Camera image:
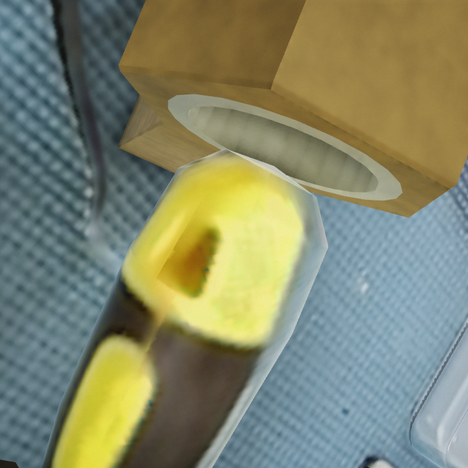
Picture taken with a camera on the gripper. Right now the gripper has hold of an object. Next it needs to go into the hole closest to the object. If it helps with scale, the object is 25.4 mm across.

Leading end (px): (273, 165)
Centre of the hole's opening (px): (280, 152)
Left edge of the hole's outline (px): (185, 115)
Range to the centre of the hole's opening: 7.3 cm
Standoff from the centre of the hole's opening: 2.0 mm
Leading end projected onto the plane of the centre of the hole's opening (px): (279, 151)
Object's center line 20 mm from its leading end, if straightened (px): (216, 307)
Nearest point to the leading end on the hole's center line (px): (275, 166)
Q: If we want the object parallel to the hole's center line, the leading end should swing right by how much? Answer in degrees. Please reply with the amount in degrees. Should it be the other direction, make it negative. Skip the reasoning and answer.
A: -6
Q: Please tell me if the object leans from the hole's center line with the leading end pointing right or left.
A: Right
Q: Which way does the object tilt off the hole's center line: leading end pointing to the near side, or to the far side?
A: Near side
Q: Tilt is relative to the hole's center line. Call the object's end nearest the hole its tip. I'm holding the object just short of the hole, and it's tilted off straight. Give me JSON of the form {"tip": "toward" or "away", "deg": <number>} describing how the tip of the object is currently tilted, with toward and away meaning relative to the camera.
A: {"tip": "toward", "deg": 11}
